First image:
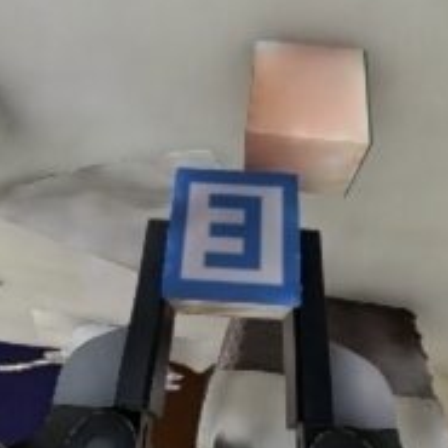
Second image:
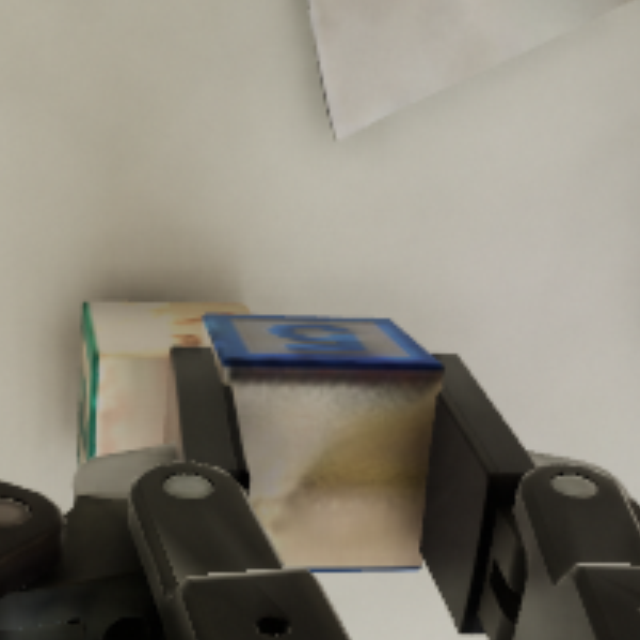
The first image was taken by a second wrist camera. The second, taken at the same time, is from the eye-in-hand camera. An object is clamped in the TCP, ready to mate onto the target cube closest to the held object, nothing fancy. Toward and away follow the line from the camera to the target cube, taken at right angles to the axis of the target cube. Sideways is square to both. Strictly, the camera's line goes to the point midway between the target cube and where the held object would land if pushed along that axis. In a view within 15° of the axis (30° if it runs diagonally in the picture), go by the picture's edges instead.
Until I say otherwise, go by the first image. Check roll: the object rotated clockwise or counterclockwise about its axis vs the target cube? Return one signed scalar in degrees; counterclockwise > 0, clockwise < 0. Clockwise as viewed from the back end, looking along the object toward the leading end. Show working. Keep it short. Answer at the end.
Across its leading end, its midline runs from (181, 187) to (291, 193)
Matched to the target cube, that would run from (181, 187) to (291, 193)
So it's rolled about 0°
=> 0
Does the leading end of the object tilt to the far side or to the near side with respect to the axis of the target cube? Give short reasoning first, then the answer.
If it were straight, the object would be seen about 65° from end-on
It's seen about 70° from end-on
Its back end leans 70 - 65 = 5° to the far side, so its leading end points to the near side
=> Near side
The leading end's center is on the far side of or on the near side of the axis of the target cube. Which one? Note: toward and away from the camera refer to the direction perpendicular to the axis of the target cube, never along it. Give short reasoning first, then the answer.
The first image: leading end at (236, 190), target cube at (300, 167)
The second image: leading end at (291, 408), target cube at (182, 445)
Let g be the gap along the axis, d the offset away from the first image's camera, and s the offset to the right in the first image
s ≈ -15.6 mm
In the first image it looks 6.6 mm out along the axis: 0.88 g + 0.48 d + 0.04 s = 6.6
In the second image it looks 0.1 mm out along the axis: 0.42 g - 0.86 d - 0.29 s = 0.1
Solving: g = 4.3 mm, d = 7.2 mm
=> Far side
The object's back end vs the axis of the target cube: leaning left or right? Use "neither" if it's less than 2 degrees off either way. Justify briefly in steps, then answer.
Leading end at (236, 190)
20 mm back along its center line: (232, 271)
If it were straight, that would be at (226, 269)
The difference has a component of 5.1 px right
At about 4.27 px/mm, that's 5.1 / 4.27 = 1.2 mm
Its back end leans asin(1.2 / 20) = 3° that way, so its leading end points left
=> Right
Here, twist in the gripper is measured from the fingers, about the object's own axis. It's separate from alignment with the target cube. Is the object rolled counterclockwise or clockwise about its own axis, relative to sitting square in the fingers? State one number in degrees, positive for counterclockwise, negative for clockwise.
0
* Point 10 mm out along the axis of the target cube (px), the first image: (299, 205)
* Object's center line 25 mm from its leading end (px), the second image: (322, 462)
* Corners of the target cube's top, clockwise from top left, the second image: (91, 354), (282, 356), (266, 528), (85, 529)
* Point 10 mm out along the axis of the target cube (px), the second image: (191, 472)
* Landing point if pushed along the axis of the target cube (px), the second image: (285, 398)
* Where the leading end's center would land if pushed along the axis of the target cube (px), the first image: (238, 175)
